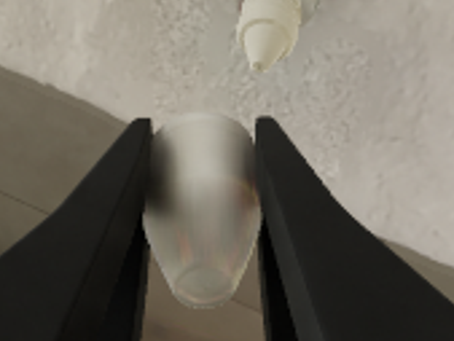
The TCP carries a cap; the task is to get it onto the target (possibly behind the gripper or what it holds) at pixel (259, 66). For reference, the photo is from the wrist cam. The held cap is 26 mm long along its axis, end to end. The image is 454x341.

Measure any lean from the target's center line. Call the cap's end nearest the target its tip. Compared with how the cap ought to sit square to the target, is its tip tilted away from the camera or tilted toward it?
Away from the camera
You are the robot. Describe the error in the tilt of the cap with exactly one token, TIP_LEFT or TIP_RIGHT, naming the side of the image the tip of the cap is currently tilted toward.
TIP_LEFT
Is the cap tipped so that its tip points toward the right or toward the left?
Its tip points toward the left.
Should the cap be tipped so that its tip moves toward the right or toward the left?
Its tip should move toward the right.
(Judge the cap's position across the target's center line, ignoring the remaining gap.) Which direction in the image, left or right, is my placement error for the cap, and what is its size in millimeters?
Left, 5.4 mm
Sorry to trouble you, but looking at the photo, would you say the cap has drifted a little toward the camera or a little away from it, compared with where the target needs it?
away
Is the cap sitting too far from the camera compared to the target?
Yes
